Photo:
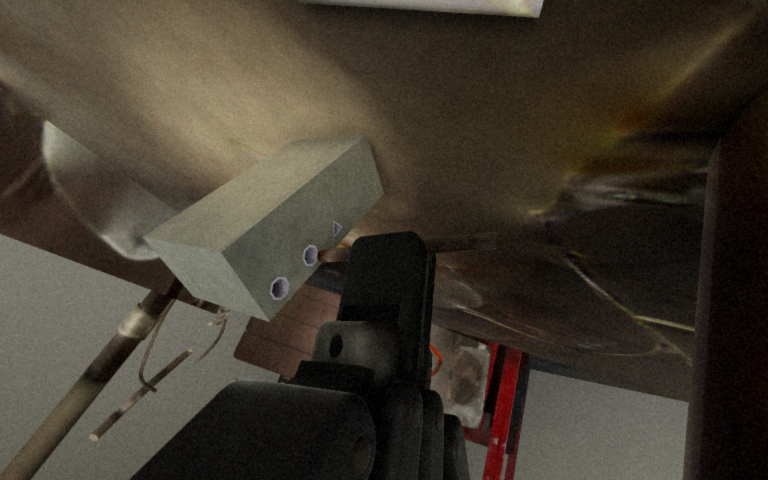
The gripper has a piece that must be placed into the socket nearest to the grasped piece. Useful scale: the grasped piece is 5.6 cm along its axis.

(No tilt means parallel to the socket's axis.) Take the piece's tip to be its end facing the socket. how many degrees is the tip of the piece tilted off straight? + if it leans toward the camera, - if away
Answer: +3°
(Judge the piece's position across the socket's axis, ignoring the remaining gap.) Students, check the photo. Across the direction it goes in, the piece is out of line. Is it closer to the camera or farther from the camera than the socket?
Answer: Farther
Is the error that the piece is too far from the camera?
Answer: Yes
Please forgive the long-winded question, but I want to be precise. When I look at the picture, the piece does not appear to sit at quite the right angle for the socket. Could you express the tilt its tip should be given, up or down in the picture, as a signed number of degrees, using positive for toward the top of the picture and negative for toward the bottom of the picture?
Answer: +11°
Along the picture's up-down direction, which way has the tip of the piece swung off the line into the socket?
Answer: Downward
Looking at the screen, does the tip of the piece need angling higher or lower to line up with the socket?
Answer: Higher
